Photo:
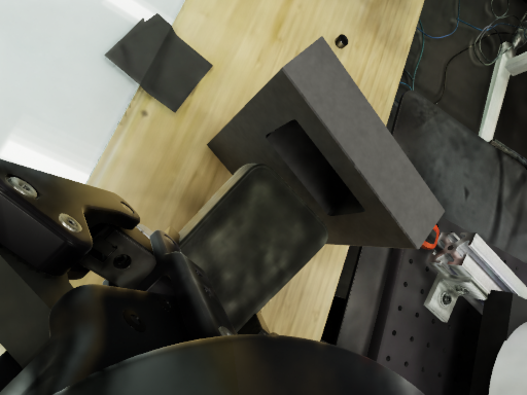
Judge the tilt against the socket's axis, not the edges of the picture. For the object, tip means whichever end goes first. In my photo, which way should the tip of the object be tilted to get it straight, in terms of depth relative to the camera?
Away from the camera
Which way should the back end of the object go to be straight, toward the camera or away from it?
Toward the camera, by 15°.
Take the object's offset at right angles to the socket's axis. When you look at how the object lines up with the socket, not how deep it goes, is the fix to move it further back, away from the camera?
No
